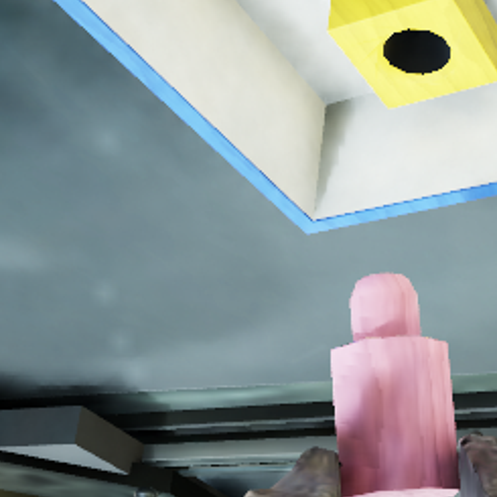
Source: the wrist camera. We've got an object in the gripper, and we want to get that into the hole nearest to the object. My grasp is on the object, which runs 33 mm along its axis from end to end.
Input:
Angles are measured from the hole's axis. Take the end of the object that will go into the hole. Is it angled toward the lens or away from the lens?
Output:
Toward the lens
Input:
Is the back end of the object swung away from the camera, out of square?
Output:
Yes
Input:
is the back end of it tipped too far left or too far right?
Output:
right
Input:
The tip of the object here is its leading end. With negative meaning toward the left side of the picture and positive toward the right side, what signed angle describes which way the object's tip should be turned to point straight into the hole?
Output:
+9°
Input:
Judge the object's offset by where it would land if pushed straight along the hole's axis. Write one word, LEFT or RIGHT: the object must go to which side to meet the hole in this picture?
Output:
RIGHT
